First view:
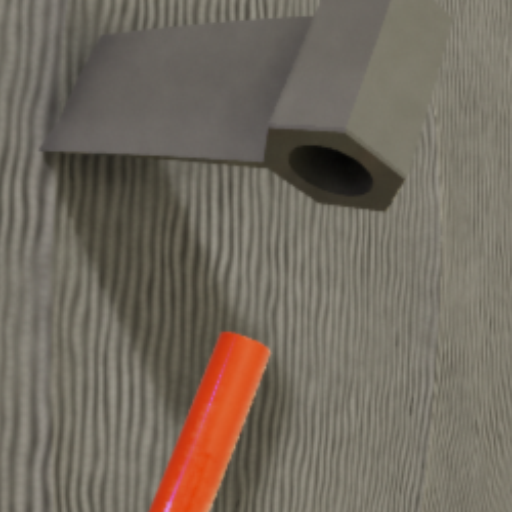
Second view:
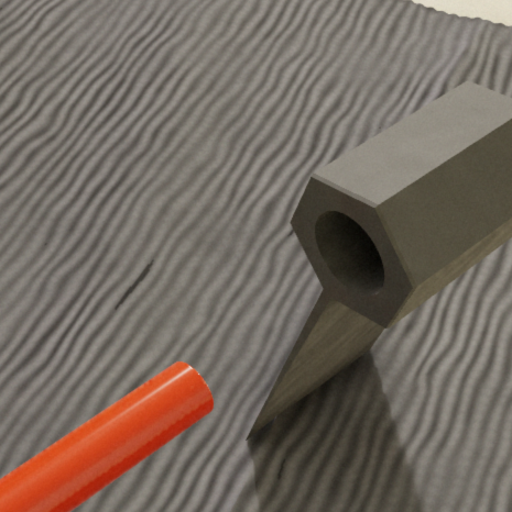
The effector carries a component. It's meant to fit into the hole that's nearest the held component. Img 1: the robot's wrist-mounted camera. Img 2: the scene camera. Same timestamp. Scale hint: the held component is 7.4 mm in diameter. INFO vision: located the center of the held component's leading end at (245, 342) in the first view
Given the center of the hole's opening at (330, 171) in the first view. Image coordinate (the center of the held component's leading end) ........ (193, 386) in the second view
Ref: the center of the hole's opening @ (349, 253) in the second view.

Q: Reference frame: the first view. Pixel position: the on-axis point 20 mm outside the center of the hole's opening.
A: (282, 296)
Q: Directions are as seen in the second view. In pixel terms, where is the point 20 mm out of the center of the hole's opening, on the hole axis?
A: (233, 331)
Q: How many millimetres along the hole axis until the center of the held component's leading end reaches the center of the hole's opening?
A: 26.9 mm
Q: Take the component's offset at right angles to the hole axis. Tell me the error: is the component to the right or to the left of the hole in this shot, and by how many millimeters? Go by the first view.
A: To the left, 2.4 millimeters
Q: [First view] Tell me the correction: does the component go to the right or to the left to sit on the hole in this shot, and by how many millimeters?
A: To the right, 2.4 millimeters
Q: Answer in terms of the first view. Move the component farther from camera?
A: No
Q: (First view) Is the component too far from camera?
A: Yes
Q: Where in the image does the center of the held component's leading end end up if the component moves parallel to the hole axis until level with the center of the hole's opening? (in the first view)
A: (310, 176)
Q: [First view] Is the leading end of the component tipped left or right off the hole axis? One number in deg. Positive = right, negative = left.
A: -1
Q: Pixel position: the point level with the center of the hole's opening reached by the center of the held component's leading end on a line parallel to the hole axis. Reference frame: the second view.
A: (350, 279)
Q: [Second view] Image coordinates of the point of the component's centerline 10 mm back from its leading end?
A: (127, 432)
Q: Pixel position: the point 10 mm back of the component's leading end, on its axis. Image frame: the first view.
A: (218, 411)
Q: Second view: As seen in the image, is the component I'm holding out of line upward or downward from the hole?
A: downward
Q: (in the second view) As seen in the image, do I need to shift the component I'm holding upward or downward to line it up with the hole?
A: upward
